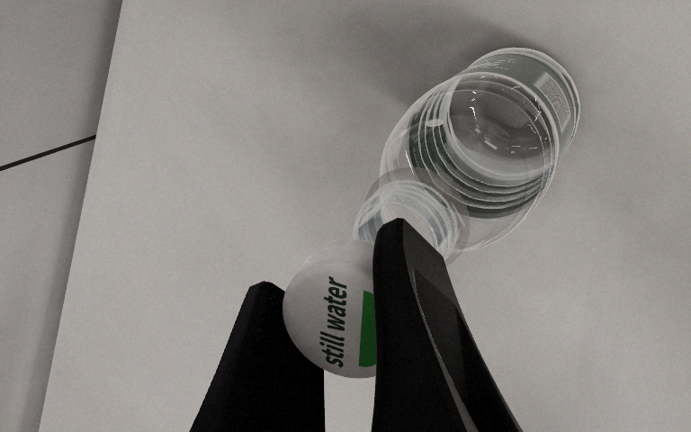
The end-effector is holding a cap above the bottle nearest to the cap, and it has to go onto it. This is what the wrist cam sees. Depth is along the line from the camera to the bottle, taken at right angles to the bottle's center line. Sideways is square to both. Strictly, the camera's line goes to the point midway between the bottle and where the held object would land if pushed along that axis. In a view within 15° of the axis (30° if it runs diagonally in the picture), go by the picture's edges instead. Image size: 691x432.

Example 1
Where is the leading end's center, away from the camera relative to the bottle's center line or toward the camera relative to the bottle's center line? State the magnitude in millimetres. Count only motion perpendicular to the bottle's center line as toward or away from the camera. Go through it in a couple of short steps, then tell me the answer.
Leading end at (359, 297), bottle at (393, 244)
Gap along the axis ≈ 22.3 mm
Pushed straight on, it lands at (391, 259)
Its miss has a component of 12.4 px away from the camera
Scale that way ≈ 3.14 px/mm
Offset = 12.4 / 3.14 = 3.9 mm
Answer: 3.9 mm away
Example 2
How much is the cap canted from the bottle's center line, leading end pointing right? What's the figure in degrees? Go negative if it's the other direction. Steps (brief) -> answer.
Leading end at (359, 297)
10 mm back along its center line: (346, 319)
If it were straight, that would be at (341, 317)
The difference has a component of 4.7 px right
At about 4.4 px/mm, that's 4.7 / 4.4 = 1.1 mm
Its rear end leans asin(1.1 / 10) = 6° that way, so its leading end points left
Answer: -6
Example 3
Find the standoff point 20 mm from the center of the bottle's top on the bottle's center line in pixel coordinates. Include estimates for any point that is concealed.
(364, 276)
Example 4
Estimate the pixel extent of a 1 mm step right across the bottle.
3.7
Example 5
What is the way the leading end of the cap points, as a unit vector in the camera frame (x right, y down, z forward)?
[0.32, -0.40, 0.86]
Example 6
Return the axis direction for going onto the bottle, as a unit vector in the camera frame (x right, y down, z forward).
[0.42, -0.35, 0.84]
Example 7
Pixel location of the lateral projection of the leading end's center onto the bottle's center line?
(360, 280)
